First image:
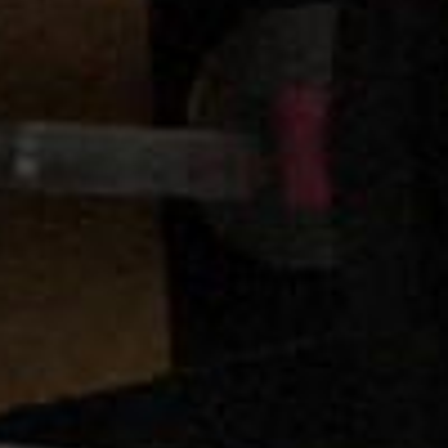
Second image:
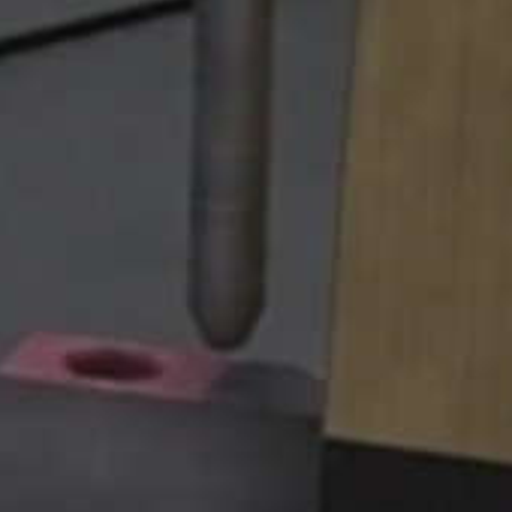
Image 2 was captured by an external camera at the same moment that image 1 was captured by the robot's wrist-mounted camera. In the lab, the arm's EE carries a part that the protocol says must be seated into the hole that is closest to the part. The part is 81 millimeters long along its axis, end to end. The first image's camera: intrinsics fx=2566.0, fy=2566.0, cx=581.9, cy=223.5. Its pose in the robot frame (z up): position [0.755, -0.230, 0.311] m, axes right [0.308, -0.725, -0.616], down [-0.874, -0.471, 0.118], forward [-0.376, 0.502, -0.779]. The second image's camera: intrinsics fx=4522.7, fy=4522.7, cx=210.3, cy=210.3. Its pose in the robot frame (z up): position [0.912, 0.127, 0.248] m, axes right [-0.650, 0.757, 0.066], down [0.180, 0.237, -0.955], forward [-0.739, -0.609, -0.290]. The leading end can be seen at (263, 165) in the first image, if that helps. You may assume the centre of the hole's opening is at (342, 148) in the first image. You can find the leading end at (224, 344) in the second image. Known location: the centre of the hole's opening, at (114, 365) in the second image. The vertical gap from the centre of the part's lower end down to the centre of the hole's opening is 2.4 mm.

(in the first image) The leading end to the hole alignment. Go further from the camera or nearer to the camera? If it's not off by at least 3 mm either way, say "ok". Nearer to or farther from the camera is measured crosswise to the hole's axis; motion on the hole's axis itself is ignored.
Nearer
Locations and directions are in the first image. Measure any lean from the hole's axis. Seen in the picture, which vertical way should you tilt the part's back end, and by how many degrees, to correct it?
Down, 7°
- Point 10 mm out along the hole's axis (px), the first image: (267, 159)
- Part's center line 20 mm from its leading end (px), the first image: (106, 159)
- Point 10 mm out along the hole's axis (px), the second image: (122, 241)
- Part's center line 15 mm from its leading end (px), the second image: (230, 165)
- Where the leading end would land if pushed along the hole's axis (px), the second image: (222, 374)
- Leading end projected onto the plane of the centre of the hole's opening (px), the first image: (281, 163)
